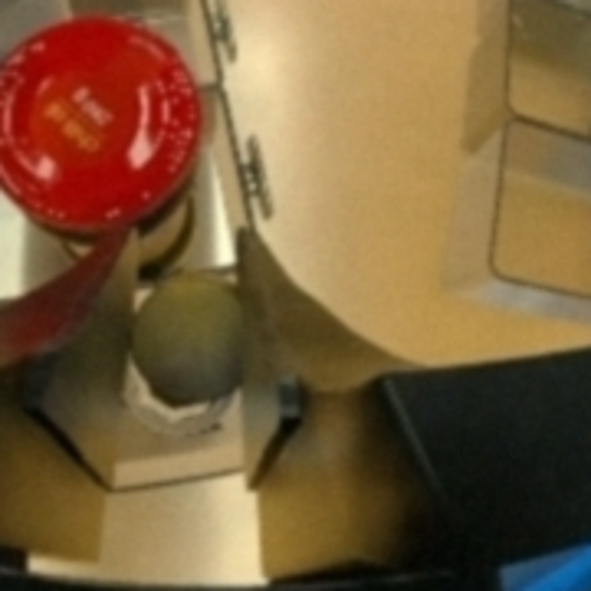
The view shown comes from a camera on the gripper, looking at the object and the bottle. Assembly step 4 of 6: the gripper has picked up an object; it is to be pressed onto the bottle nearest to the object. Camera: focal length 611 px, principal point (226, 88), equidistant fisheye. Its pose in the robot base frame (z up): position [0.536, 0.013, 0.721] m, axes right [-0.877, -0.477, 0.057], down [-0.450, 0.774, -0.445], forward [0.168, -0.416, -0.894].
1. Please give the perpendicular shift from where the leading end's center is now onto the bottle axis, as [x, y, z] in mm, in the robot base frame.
[-1.9, 12.9, 0.0]
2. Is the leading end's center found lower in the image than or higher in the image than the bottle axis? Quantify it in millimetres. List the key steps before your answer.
Leading end at (197, 327), bottle at (177, 378)
Gap along the axis ≈ 7.1 mm
Pushed straight on, it lands at (196, 329)
Its miss has a component of 49.2 px toward the top of the picture
Scale that way ≈ 4.02 px/mm
Offset = 49.2 / 4.02 = 12.2 mm
Answer: higher, 12.2 mm
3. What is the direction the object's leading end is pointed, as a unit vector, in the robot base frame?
[0.08, -0.23, -0.97]
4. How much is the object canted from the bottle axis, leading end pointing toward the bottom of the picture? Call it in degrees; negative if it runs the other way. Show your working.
Leading end at (197, 327)
10 mm back along its center line: (195, 335)
If it were straight, that would be at (197, 324)
The difference has a component of 11.0 px toward the bottom of the picture
At about 4.5 px/mm, that's 11.0 / 4.5 = 2.4 mm
Its tail end leans asin(2.4 / 10) = 14° that way, so its leading end points toward the top of the picture
Answer: -14
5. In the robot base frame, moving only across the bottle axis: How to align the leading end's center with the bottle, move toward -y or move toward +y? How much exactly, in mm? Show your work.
Move to the right ≈ -4.5 mm, along [-0.88, -0.48, 0.00]
Move toward the bottom of the picture ≈ 12.3 mm, along [-0.48, 0.88, 0.00]
y: -4.5 × -0.48 + 12.3 × 0.88 = 13.0 mm
Answer: +y, 13.0 mm
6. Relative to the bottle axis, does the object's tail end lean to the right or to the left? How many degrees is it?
left, 2°
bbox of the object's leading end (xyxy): [139, 271, 255, 381]
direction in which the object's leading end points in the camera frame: [-0.02, 0.21, 0.98]
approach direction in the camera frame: [-0.06, 0.45, 0.89]
